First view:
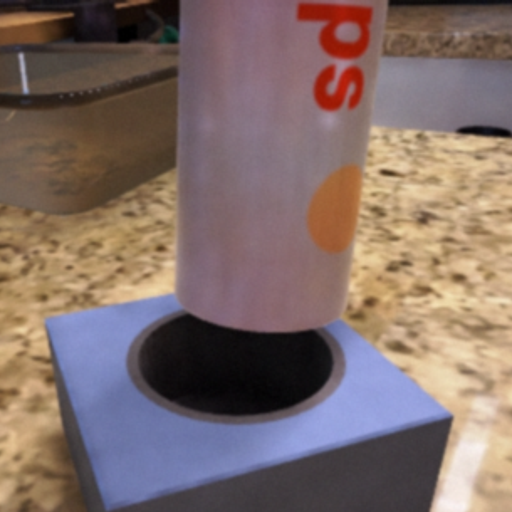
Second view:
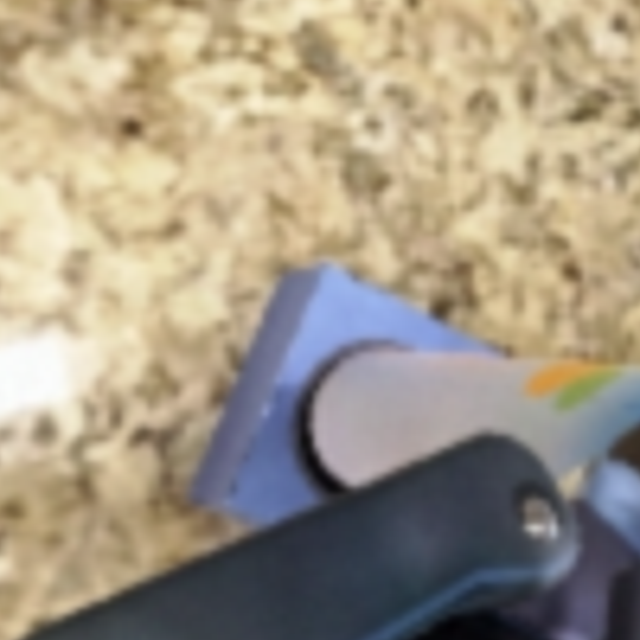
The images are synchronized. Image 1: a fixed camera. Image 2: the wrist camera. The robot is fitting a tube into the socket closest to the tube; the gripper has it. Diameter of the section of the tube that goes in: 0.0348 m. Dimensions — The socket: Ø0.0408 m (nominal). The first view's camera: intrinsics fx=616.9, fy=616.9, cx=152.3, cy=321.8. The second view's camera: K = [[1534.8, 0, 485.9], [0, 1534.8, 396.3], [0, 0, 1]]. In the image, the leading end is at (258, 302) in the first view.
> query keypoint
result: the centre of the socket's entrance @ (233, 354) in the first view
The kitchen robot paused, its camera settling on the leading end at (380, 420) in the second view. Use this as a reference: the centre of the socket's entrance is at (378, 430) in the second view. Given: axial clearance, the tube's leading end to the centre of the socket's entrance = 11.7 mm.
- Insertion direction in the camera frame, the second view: [-0.46, 0.02, 0.89]
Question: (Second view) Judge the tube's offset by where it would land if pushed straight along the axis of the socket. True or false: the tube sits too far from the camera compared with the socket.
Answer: False
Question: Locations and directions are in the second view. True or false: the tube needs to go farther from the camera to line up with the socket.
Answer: True
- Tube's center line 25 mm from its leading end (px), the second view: (409, 426)
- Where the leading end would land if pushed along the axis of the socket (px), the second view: (361, 420)
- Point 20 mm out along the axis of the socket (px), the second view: (412, 430)
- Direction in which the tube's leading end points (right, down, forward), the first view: [-0.02, 0.92, 0.38]
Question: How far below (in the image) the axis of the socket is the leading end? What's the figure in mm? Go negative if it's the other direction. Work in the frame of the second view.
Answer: -2.4
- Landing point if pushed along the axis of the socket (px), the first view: (256, 350)
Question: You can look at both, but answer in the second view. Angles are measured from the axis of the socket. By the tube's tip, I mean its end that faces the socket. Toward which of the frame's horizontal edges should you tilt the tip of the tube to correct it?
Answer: Toward the bottom edge
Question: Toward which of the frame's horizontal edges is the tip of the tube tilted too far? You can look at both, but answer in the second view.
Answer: Toward the top edge
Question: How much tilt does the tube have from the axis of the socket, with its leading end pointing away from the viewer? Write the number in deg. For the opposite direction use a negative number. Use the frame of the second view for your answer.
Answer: 9
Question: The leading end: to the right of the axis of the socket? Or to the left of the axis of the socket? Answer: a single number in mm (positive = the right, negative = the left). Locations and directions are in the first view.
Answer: 4.8
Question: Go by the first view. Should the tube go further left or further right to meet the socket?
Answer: left
